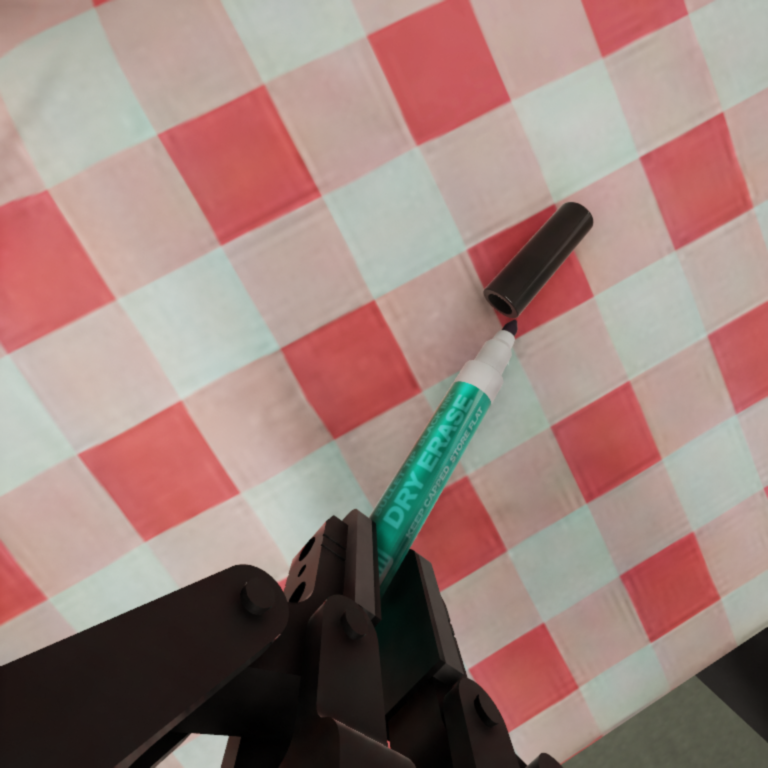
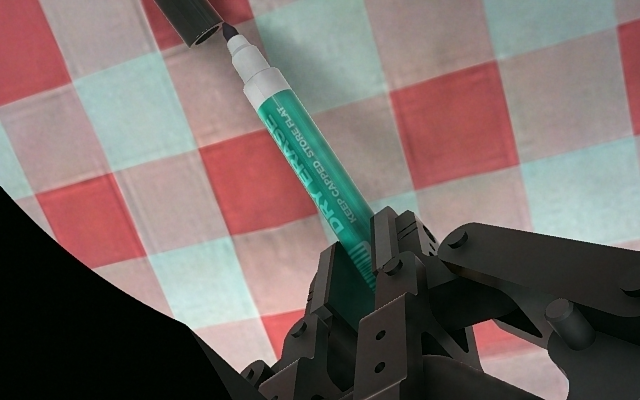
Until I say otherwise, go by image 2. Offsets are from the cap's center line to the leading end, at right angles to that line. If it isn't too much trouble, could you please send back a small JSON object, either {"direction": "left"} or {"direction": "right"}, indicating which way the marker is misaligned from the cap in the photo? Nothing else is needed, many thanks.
{"direction": "right"}

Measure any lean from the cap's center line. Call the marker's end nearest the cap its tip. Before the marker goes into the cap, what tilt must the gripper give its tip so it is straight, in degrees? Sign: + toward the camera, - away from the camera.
+21°

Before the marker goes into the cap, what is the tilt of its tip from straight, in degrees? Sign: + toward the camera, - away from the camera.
-21°

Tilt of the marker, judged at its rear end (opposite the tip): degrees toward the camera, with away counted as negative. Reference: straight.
21°

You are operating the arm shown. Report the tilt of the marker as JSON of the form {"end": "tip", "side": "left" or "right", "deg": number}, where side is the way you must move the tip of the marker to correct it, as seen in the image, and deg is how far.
{"end": "tip", "side": "left", "deg": 4}

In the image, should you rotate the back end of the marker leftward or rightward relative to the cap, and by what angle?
Rightward, 4°

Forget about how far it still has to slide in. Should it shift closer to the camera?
No

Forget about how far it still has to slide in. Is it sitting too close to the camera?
Yes

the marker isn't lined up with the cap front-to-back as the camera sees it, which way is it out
forward, toward the camera
